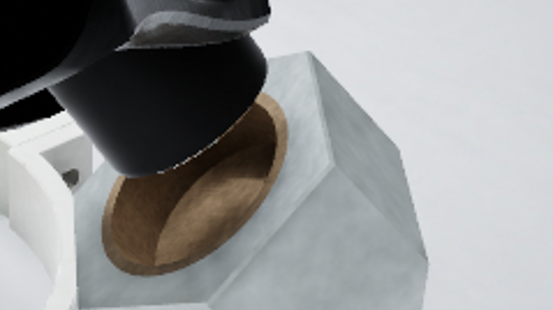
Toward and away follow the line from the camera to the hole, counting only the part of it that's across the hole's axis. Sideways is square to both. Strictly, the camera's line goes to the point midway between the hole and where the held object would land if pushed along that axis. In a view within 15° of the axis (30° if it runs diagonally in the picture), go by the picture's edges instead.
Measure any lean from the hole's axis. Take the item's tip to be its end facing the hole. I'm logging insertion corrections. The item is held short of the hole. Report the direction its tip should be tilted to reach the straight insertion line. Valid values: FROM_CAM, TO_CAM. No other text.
FROM_CAM
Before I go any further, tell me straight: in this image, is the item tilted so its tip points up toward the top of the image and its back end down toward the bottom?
No
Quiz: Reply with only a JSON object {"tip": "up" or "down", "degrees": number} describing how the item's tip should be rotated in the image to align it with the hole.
{"tip": "up", "degrees": 7}
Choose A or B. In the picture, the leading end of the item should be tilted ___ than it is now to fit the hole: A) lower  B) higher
B
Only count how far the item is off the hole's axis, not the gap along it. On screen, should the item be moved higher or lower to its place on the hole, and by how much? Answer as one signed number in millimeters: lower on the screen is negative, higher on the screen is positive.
-6.8 mm
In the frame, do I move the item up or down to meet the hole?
down
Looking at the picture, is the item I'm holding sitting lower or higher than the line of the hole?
higher
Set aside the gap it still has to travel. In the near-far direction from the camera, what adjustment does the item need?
Move it farther from the camera.
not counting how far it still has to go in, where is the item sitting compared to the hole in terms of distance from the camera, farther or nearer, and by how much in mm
nearer, 2.5 mm
